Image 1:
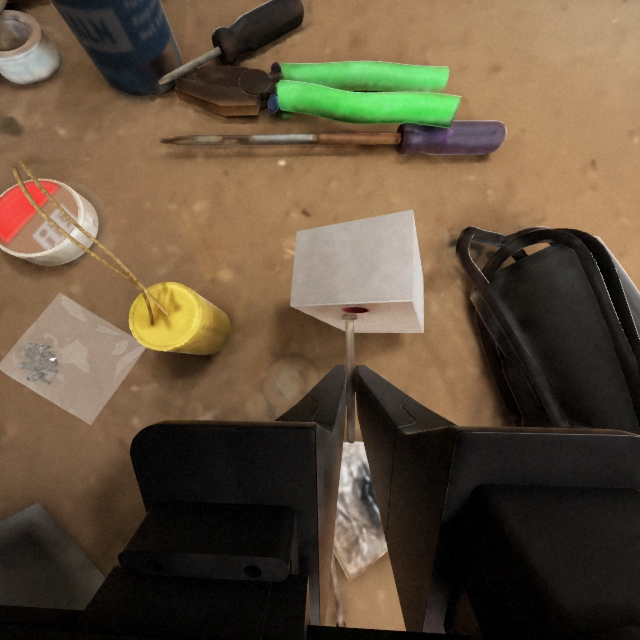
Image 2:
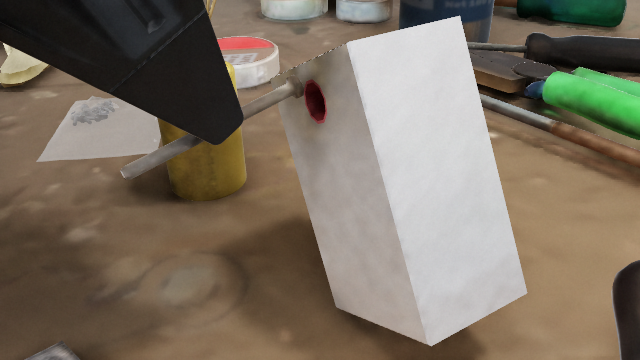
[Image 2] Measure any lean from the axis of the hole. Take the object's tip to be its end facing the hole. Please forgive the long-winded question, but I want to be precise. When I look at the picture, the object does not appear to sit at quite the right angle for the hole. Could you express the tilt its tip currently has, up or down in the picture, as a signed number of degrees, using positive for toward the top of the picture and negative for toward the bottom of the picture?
+11.1°
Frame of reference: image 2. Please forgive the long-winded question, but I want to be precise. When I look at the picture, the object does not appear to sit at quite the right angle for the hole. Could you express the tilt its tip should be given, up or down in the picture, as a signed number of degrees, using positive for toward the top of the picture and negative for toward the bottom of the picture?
-11.1°
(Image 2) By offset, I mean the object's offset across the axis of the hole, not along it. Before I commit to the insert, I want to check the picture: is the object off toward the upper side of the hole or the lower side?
It's off toward the upper side in the picture.
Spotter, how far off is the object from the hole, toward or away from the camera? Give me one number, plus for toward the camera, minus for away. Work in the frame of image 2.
-1 mm
